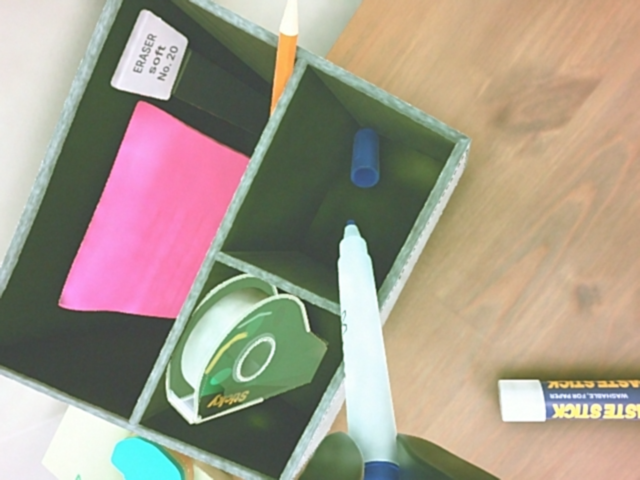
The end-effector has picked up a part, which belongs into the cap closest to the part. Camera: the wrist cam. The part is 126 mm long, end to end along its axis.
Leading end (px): (350, 222)
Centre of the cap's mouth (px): (364, 177)
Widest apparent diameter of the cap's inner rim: 23 px
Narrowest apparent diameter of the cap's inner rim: 17 px
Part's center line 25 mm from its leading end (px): (353, 256)
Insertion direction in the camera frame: [0.09, -0.75, 0.65]
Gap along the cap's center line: 32.9 mm
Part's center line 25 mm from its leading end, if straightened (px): (347, 262)
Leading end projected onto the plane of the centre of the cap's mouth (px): (353, 177)
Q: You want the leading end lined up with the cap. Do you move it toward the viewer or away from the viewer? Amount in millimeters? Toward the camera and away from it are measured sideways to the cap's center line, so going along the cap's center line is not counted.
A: 0.5 mm toward
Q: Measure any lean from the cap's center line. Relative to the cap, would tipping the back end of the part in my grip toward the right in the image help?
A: No
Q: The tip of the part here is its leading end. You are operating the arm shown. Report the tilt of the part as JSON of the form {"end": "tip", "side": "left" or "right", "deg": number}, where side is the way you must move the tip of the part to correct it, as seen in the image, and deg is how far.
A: {"end": "tip", "side": "right", "deg": 6}
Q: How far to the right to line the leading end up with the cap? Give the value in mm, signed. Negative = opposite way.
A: 6.0
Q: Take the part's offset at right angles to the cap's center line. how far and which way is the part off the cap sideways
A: 6.0 mm left
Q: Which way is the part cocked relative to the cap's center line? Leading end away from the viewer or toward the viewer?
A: Away
